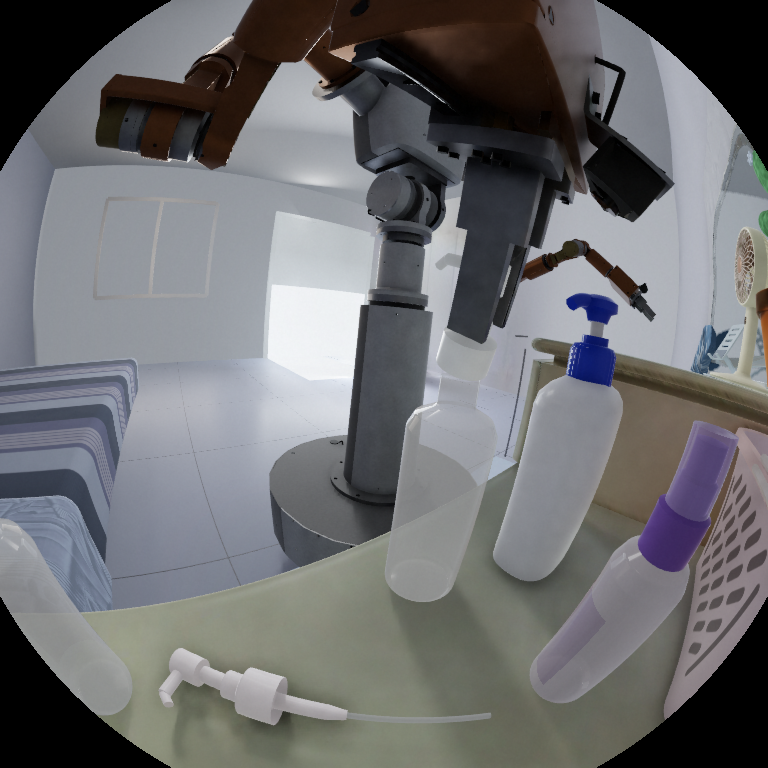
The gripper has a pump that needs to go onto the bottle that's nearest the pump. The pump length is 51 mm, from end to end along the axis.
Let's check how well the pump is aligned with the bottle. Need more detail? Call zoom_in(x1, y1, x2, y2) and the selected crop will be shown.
zoom_in(390, 310, 520, 440)
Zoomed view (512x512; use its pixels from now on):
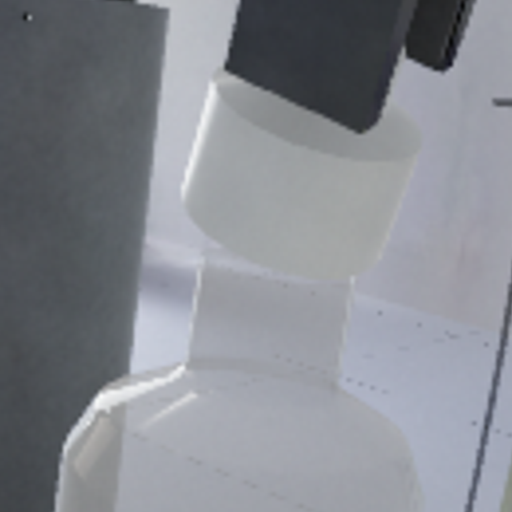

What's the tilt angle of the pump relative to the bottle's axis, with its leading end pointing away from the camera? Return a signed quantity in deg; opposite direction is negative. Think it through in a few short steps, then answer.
If it were straight, the pump would be seen about 82° from end-on
It's seen about 64° from end-on
Its upper end leans 82 - 64 = 18° towards the camera, so its leading end points away from the camera
So: 18

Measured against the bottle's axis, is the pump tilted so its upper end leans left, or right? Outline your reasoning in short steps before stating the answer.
Leading end at (282, 221)
10 mm back along its center line: (304, 146)
If it were straight, that would be at (294, 137)
The difference has a component of 11.0 px right
At about 8.57 px/mm, that's 11.0 / 8.57 = 1.3 mm
Its upper end leans asin(1.3 / 10) = 7° that way, so its leading end points left
So: Right

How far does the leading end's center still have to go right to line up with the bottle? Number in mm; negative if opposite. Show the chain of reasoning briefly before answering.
Leading end at (282, 221), bottle at (261, 374)
Gap along the axis ≈ 18.6 mm
Pushed straight on, it lands at (259, 372)
Its miss has a component of 2.4 px left
Scale that way ≈ 8.19 px/mm
Offset = 2.4 / 8.19 = 0.3 mm
So: 0.3
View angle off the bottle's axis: 75°
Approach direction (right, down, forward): [-0.10, 0.97, 0.22]
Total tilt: 20°
